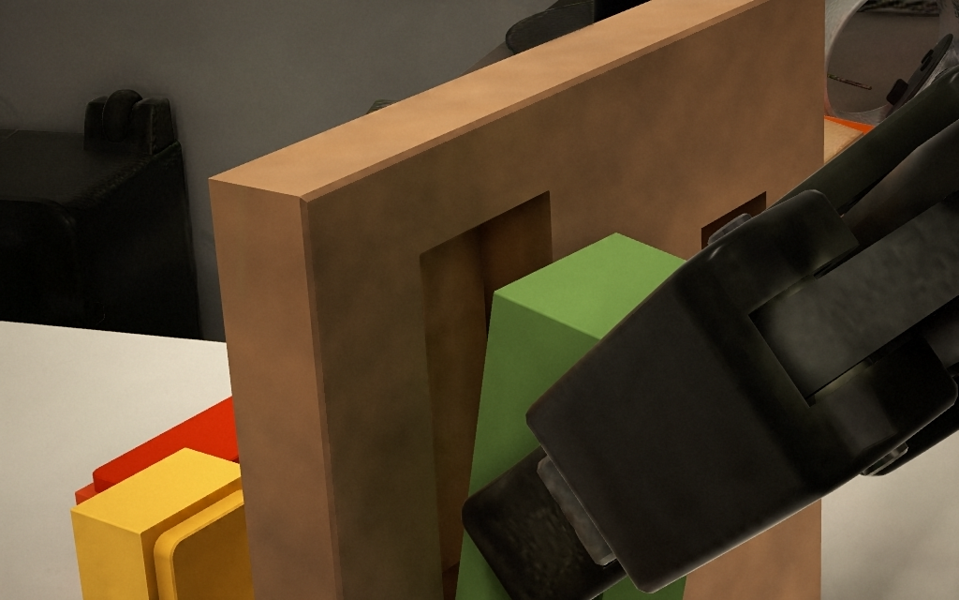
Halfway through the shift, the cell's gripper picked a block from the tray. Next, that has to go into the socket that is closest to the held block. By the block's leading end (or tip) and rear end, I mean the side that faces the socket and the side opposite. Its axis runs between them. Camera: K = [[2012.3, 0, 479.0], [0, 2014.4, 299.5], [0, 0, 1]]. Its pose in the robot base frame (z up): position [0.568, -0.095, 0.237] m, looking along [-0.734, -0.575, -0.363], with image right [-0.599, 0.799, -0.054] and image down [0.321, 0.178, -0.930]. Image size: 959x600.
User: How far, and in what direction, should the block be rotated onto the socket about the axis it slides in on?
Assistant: 2 degrees counterclockwise
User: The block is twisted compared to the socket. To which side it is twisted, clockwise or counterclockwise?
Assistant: Clockwise
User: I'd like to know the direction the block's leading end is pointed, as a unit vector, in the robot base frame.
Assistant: [-0.01, -0.98, 0.18]
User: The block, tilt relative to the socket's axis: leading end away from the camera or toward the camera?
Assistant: toward
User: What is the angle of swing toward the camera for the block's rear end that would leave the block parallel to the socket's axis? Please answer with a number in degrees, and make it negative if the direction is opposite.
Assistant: 5
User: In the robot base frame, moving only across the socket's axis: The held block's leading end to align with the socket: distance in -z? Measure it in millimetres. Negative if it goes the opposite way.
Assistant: -2.3
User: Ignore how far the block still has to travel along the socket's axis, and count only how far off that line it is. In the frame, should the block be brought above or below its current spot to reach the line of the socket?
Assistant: Above
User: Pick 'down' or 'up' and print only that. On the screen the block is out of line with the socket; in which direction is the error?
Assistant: down
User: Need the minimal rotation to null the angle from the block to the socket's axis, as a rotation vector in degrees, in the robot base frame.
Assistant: [10, 0, 1]
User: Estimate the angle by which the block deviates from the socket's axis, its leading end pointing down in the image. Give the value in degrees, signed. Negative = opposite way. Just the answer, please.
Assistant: -9
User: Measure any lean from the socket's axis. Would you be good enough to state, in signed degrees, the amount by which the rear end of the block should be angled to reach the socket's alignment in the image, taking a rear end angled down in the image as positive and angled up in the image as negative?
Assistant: -9°
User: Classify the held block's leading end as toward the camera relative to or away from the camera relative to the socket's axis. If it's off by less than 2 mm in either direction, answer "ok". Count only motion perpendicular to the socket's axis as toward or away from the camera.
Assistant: ok
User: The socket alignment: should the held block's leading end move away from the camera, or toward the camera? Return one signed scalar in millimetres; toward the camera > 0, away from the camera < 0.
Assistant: -0.9
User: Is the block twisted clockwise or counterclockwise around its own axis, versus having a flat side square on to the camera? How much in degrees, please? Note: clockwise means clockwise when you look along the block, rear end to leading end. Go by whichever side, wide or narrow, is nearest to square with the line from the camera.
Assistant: counterclockwise, 34°
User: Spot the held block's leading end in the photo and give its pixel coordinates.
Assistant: (531, 445)
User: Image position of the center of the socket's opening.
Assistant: (498, 415)
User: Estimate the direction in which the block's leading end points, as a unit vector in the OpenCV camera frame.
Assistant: [-0.79, -0.35, 0.51]
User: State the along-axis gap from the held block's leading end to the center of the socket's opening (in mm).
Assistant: 8.0 mm
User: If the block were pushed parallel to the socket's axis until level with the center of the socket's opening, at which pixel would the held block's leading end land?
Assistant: (489, 434)
